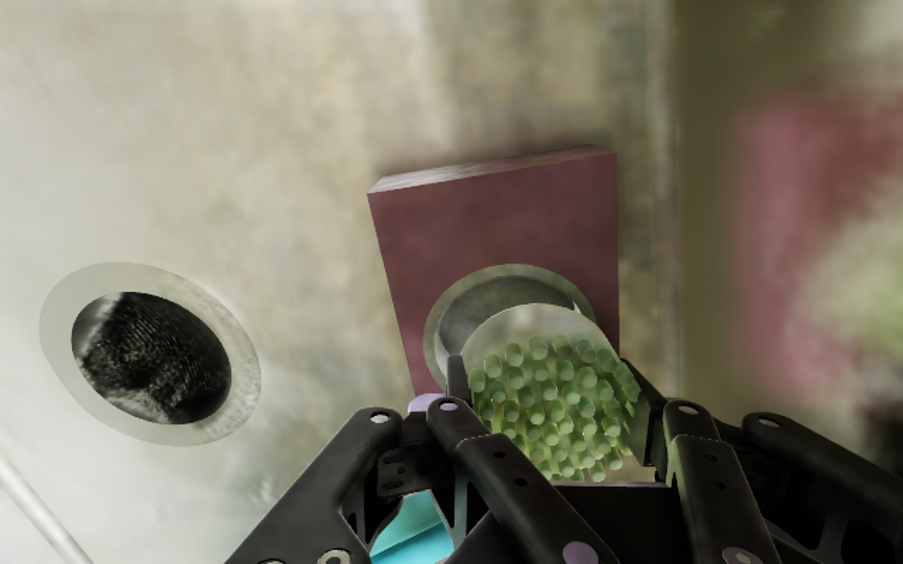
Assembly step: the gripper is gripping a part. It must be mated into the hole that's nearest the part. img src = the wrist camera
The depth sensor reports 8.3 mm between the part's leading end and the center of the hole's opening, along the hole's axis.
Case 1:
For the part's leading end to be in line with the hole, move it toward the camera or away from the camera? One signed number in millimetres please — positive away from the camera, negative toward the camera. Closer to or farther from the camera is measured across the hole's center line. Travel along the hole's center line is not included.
-6.8
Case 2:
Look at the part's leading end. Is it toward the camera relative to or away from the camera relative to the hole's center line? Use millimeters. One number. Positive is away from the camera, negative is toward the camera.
+6.8
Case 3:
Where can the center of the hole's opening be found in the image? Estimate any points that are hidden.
[509, 345]
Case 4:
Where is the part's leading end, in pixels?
[532, 367]
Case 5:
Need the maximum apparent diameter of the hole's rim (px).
153
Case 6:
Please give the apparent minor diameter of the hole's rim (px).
130
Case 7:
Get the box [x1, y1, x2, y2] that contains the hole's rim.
[434, 275, 586, 406]
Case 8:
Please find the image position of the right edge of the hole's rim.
[586, 330]
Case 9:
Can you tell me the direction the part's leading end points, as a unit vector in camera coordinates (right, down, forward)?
[0.00, -0.40, 0.92]
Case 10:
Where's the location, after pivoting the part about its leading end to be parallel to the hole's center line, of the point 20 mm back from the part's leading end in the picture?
[540, 399]
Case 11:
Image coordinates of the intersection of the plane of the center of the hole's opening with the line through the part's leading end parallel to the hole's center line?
[529, 355]
